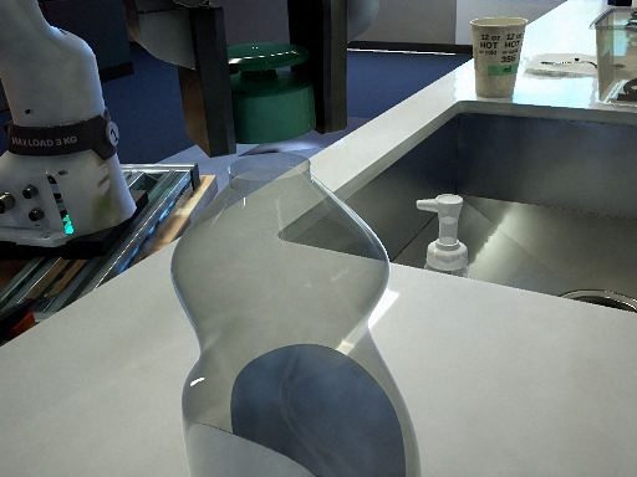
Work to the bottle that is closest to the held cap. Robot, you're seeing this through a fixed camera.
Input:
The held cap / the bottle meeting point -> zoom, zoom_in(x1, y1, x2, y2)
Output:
zoom_in(160, 10, 410, 260)
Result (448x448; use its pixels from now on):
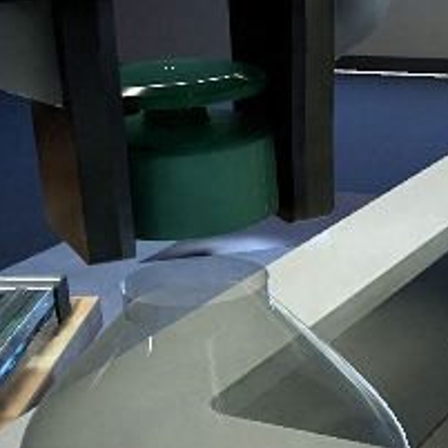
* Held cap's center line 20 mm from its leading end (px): [172, 81]
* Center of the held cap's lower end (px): [184, 211]
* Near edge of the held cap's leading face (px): [186, 240]
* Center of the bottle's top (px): [197, 305]
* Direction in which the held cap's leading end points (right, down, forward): [0.05, 0.89, 0.45]
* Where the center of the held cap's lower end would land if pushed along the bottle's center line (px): [192, 293]
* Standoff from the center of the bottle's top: 14 mm
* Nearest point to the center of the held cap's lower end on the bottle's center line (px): [189, 221]
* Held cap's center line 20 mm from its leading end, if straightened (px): [171, 81]

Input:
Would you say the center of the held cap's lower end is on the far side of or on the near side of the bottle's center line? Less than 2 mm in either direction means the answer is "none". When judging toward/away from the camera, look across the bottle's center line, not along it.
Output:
Far side

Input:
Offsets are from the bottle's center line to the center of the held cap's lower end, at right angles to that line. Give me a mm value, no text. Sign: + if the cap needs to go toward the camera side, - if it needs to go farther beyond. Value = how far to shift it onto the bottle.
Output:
6
